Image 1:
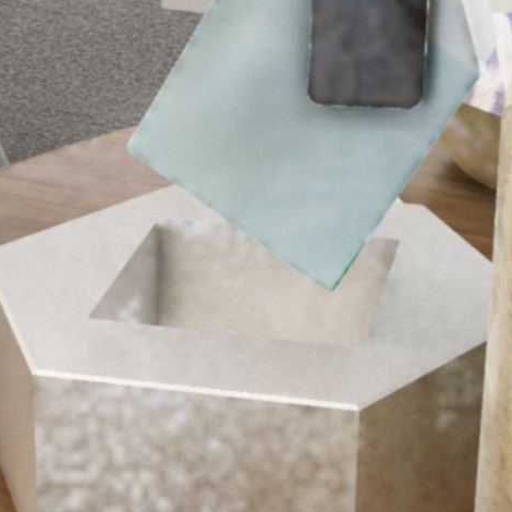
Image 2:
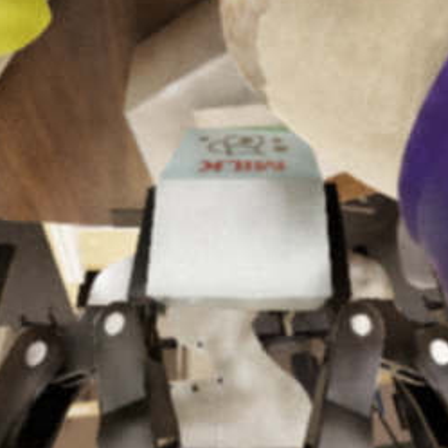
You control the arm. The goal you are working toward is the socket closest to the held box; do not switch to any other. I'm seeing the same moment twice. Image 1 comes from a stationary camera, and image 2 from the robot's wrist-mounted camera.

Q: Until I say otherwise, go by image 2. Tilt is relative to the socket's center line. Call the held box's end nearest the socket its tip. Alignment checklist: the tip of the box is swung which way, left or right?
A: right
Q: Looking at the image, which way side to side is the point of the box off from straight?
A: Right
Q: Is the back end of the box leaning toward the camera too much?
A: Yes
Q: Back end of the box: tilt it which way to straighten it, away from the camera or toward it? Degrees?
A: Away from the camera, 31°
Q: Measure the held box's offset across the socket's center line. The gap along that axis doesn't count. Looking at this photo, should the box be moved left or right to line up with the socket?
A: It should be moved right.
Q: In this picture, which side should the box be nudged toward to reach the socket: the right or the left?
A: It should be nudged toward the right.
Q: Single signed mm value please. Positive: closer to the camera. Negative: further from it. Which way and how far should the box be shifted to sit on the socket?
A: 1.7
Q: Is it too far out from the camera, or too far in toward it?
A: Too far out from the camera, 1.7 mm.
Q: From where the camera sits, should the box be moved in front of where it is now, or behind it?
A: in front
